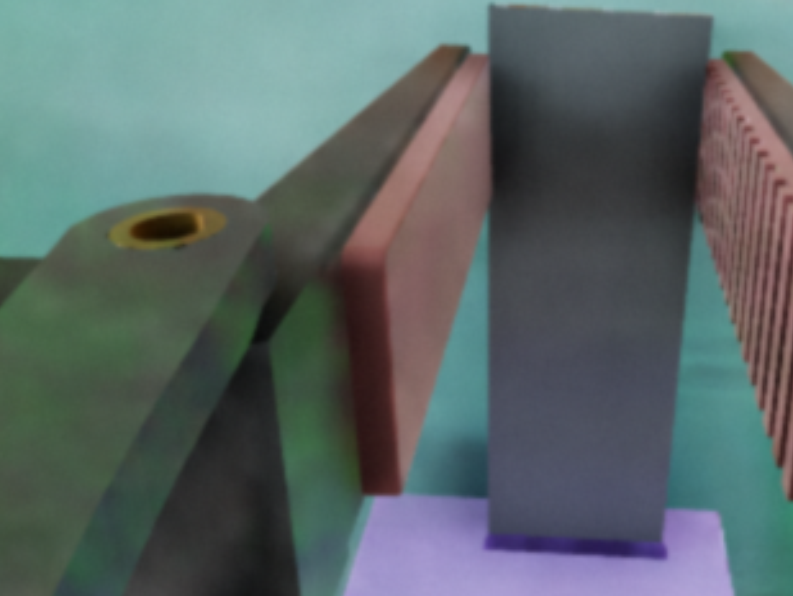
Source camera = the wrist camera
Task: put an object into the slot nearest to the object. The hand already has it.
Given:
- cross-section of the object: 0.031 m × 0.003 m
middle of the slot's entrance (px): (575, 543)
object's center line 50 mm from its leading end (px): (587, 284)
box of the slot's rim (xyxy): [483, 528, 667, 559]
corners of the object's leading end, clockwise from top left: (490, 521), (661, 530), (662, 542), (488, 533)
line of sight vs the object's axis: 47.0°
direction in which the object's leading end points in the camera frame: [-0.04, 0.92, 0.38]
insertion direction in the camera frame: [-0.06, 0.91, 0.42]
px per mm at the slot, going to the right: 5.5
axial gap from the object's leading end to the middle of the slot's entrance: 3.0 mm
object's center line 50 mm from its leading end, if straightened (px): (594, 290)
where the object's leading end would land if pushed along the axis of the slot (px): (574, 544)
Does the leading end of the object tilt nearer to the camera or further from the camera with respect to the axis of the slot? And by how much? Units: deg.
nearer, 2.2°
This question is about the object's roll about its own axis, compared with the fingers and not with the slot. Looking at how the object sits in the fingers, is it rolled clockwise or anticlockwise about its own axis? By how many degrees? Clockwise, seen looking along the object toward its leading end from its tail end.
clockwise, 1.2°
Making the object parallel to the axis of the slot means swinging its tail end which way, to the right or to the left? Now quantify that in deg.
right, 1.3°
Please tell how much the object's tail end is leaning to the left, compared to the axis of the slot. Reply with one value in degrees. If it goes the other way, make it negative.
+1.3
